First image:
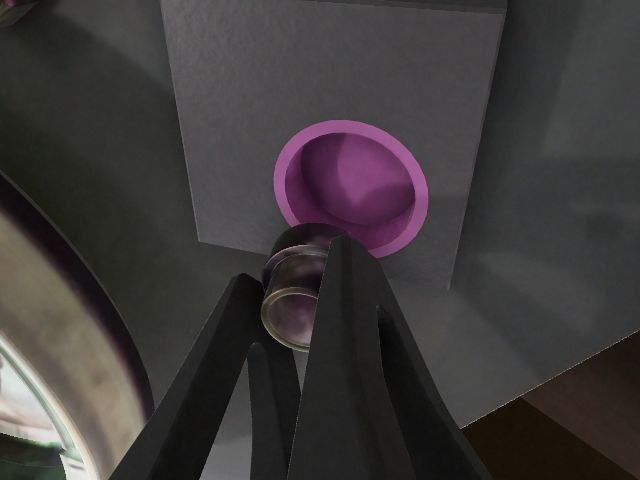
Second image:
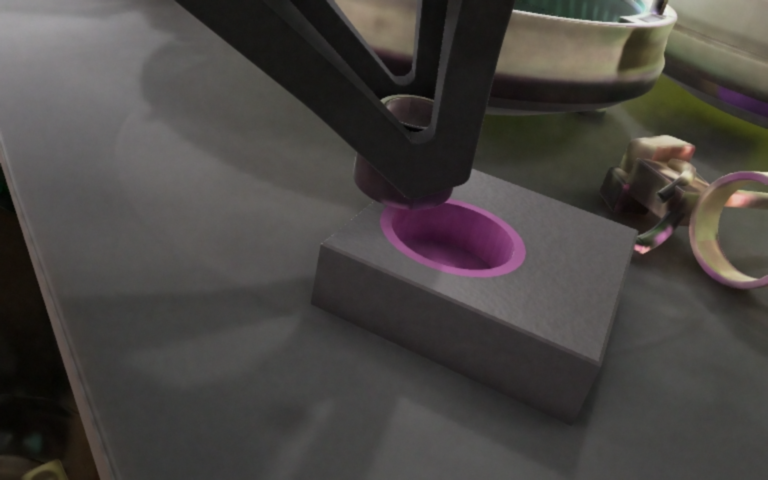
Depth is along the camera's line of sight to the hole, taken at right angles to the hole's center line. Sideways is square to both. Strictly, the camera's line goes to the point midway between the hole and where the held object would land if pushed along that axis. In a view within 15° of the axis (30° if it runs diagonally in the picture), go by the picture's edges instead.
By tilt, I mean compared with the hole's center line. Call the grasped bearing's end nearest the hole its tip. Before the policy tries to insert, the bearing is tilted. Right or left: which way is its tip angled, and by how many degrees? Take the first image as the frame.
Left, 4 degrees
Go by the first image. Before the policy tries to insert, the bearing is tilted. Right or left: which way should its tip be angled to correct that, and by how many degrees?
Right, 4 degrees
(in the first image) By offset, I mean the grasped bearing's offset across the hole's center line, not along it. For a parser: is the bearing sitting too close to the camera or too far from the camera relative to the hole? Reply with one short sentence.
It is too far from the camera.
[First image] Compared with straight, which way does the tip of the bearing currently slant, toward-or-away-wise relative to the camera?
Away from the camera
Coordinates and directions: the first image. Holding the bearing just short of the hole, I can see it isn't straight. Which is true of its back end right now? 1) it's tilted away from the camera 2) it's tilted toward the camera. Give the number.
2
